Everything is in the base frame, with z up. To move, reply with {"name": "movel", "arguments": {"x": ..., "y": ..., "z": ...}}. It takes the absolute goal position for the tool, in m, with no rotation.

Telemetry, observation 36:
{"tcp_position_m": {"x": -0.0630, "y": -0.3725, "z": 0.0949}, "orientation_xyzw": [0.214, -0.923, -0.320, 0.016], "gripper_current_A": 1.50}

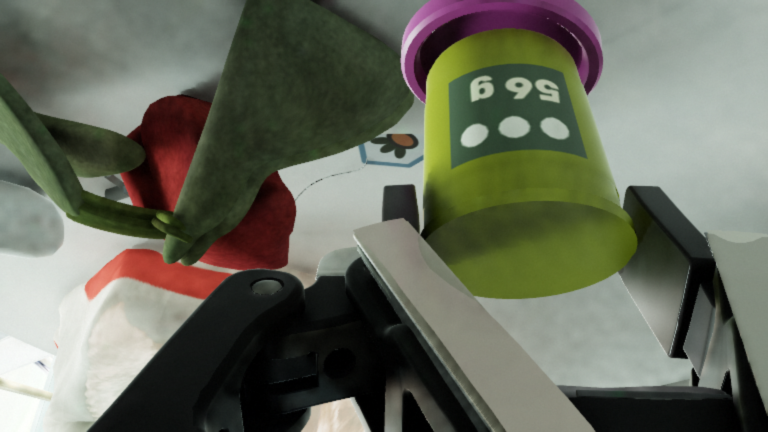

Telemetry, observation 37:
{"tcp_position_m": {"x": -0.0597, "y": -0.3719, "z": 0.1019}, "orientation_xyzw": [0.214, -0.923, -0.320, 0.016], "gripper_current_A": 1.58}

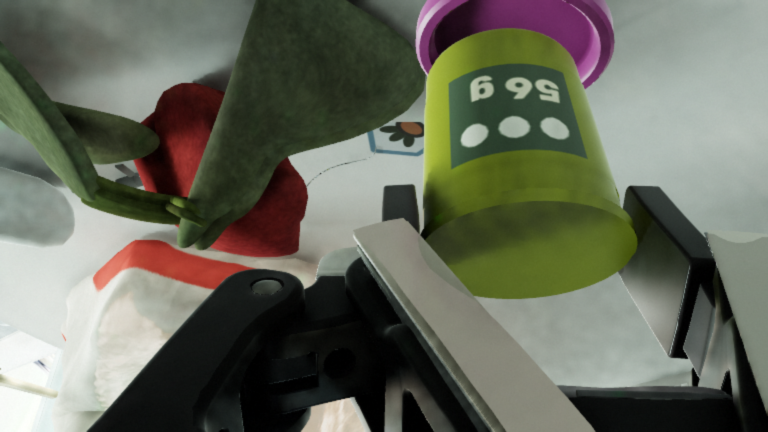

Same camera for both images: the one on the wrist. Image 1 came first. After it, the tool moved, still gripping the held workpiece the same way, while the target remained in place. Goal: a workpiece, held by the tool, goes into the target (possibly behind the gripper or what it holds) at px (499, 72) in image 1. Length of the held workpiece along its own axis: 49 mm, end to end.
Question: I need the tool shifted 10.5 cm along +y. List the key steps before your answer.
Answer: Now at {"x": -0.0597, "y": -0.3719, "z": 0.1019}
Move by {"x": 0.0000, "y": 0.1050, "z": 0.0000}
x: -0.0597 + 0.0000 = -0.0597
y: -0.3719 + 0.1050 = -0.2669
z: 0.1019 + 0.0000 = 0.1019
=> {"name": "movel", "arguments": {"x": -0.0597, "y": -0.2669, "z": 0.1019}}
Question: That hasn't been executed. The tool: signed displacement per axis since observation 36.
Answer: {"x": 0.0033, "y": 0.0006, "z": 0.0070}
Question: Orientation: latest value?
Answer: [0.214, -0.923, -0.320, 0.016]
